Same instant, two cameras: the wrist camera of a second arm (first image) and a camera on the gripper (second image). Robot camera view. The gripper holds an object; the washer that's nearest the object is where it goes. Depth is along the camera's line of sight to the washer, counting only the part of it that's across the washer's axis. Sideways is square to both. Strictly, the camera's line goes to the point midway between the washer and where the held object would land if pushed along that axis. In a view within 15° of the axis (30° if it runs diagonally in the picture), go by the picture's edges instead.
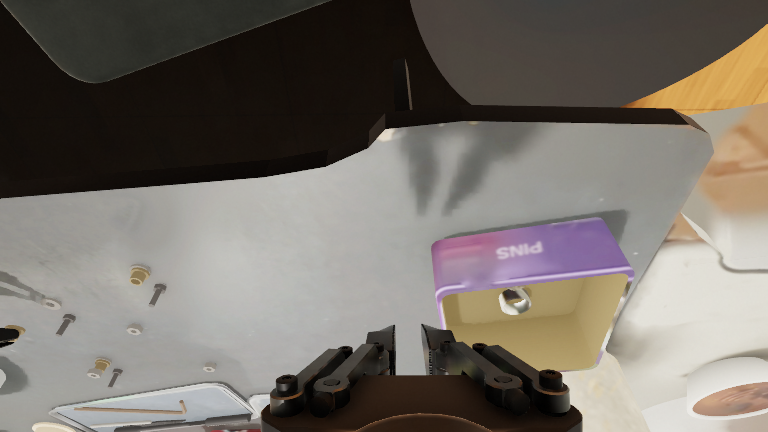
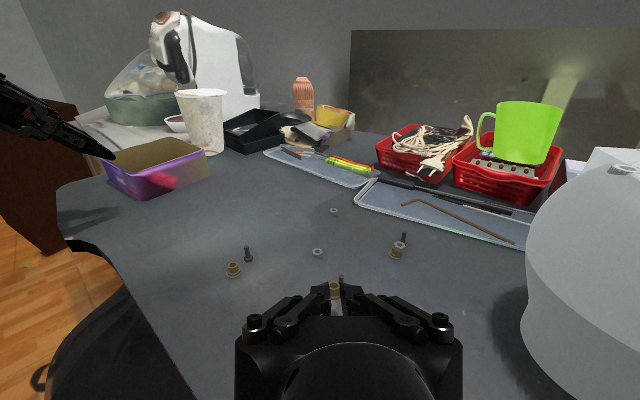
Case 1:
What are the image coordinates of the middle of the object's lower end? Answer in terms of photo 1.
(15, 329)

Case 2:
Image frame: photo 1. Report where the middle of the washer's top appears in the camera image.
(50, 304)

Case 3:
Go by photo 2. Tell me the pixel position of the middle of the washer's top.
(328, 304)

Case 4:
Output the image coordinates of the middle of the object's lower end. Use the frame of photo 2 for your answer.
(333, 294)

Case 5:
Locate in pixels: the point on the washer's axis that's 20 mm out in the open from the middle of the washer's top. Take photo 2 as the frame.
(328, 289)

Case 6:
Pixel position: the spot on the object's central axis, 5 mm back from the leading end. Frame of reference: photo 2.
(333, 289)

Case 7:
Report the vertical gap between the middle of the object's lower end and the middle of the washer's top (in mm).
26.5 mm

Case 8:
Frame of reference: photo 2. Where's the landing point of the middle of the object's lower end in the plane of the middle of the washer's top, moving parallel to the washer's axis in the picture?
(333, 314)

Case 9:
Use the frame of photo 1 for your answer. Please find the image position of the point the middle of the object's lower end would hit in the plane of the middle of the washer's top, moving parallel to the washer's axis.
(35, 302)

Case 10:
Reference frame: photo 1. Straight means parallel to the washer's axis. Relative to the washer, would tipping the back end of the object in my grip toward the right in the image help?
No

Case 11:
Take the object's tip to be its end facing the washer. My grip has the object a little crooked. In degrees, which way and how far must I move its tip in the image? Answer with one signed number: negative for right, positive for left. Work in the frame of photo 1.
-7°
